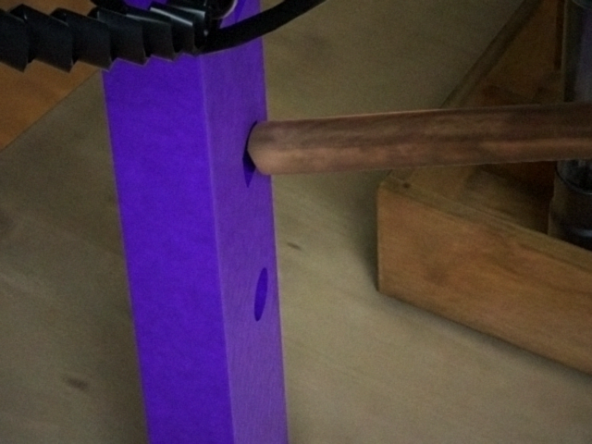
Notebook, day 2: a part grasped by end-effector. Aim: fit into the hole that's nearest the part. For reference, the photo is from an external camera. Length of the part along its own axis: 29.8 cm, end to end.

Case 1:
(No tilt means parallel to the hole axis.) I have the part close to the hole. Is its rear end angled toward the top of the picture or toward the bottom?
Top
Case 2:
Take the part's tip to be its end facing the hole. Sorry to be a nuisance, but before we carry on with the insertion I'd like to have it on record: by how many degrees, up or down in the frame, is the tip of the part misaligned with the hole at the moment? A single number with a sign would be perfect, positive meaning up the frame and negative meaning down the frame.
-9°
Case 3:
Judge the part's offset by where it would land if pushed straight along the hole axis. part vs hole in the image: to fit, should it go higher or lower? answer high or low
low
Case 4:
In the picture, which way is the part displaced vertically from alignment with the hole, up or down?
Up
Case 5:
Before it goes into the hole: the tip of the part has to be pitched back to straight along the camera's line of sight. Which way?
Toward the lens
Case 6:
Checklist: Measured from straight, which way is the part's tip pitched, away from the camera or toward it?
The tip is pitched 16° away from the camera.
